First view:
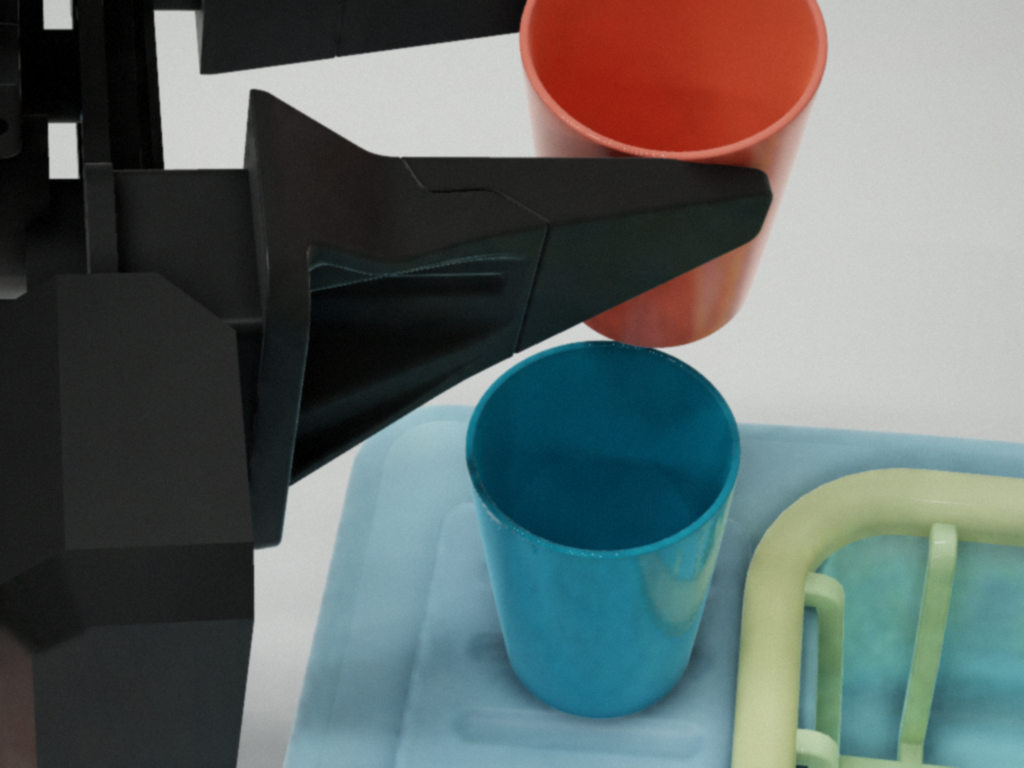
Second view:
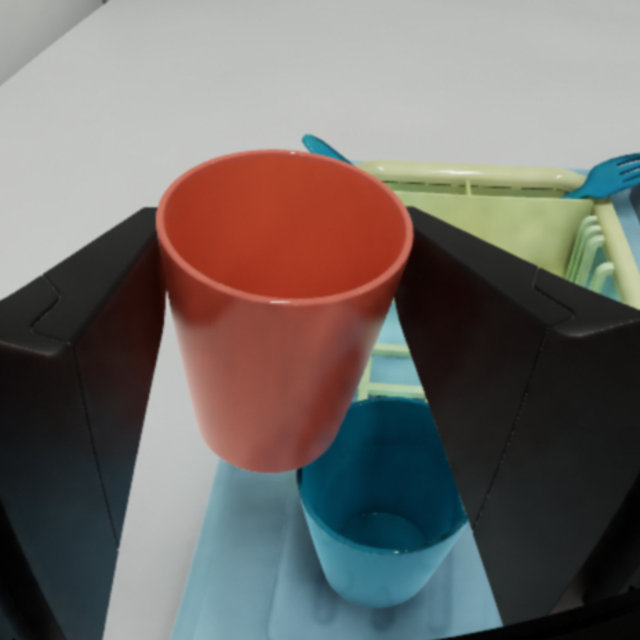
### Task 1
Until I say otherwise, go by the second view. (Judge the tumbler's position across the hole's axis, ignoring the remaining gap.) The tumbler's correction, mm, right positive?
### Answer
26.2 mm

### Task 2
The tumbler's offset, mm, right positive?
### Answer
-26.2 mm

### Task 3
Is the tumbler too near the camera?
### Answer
No

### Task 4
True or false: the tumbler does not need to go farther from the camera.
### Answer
True

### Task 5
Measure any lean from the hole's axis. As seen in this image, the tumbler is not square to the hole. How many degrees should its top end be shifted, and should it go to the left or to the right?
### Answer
7.7 degrees, to the left
